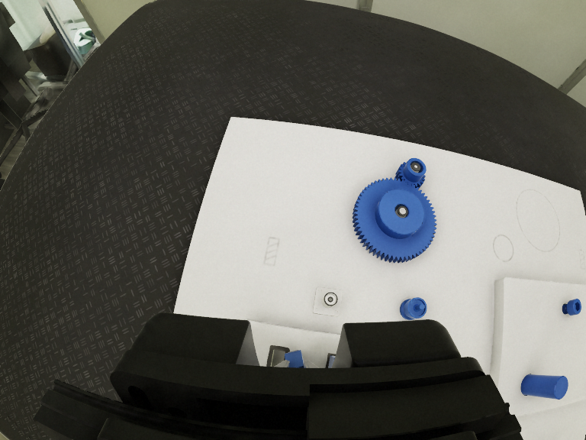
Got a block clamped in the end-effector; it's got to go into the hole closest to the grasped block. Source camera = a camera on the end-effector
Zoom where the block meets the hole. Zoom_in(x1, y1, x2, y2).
zoom_in(260, 310, 360, 410)
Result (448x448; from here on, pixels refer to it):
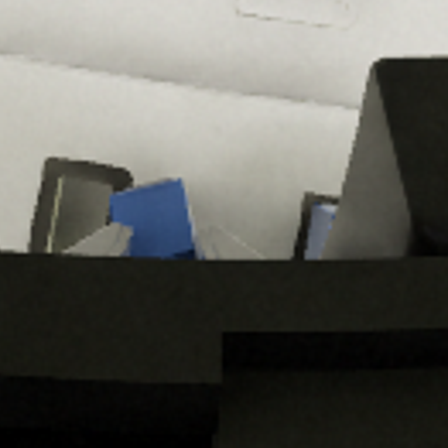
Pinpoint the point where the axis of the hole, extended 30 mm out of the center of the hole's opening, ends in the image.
(60, 276)
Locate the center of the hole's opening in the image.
(74, 248)
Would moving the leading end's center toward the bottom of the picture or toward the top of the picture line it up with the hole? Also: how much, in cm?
0.06 cm down
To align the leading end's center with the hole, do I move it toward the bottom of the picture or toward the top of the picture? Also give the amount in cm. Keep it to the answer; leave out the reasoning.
0.06 cm down
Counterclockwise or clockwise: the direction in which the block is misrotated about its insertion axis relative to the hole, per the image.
counterclockwise
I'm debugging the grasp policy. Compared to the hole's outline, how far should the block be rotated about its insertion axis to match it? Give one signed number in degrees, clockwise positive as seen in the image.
23°
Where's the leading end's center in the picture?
(164, 245)
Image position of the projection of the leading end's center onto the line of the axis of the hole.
(74, 249)
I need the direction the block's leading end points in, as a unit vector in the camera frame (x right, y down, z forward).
[0.01, 0.25, 0.97]
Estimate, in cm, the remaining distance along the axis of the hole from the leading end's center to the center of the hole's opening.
Hard to tell when looking along the axis: about 0.00 to 0.80 cm. A look from the side would help.
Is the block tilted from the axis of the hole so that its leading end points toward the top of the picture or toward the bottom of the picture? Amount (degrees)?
7 deg up
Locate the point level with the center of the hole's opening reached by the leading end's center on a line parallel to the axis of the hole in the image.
(164, 244)
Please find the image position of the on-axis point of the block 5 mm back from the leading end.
(165, 254)
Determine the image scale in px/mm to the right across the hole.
7.4
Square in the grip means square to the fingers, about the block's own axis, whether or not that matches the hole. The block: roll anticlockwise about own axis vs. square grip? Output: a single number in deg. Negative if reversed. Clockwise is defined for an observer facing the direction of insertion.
15
